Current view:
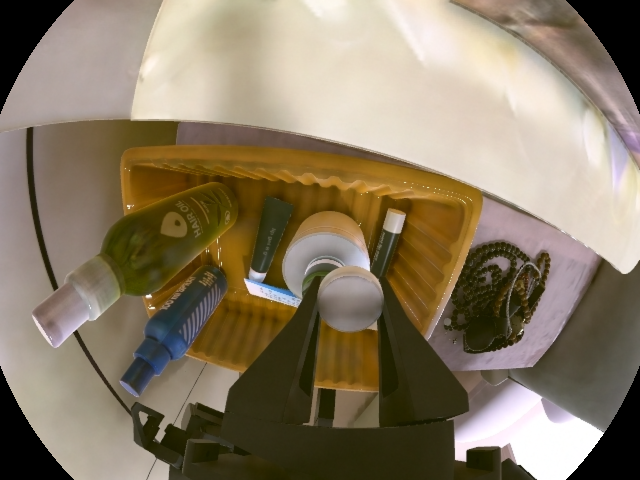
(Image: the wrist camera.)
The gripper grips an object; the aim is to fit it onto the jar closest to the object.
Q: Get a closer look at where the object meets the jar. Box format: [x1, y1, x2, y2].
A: [280, 210, 450, 380]
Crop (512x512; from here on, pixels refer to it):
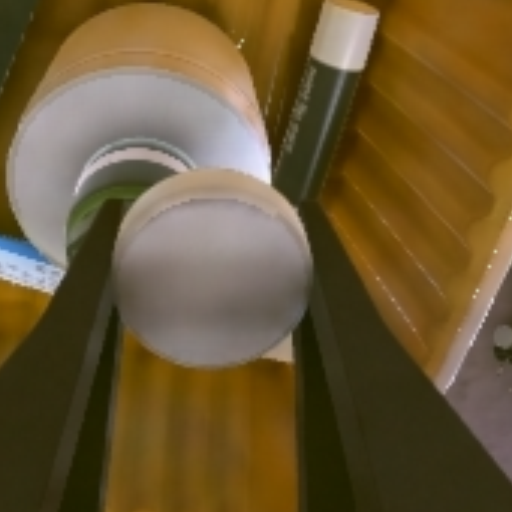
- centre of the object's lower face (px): (211, 259)
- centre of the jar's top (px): (131, 272)
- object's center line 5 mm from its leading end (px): (211, 272)
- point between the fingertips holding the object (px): (211, 218)
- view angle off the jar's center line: 37 degrees
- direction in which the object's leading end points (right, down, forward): [0.10, -0.19, 0.98]
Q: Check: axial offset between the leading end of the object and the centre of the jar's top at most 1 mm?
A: no
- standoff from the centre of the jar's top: 14.2 mm
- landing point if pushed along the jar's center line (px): (210, 214)
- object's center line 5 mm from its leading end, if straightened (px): (211, 277)
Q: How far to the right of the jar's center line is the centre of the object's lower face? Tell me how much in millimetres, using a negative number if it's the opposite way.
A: 13.8
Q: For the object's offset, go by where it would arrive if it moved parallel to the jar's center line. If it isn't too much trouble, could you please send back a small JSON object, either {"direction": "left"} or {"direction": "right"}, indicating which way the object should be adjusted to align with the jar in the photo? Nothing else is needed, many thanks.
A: {"direction": "left"}
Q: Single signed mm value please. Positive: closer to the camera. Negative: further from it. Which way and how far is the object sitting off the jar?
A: 14.1
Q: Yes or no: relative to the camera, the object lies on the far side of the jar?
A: No
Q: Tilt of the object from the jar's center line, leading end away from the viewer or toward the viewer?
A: away
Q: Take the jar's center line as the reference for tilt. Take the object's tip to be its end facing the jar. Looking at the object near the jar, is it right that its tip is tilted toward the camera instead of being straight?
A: No
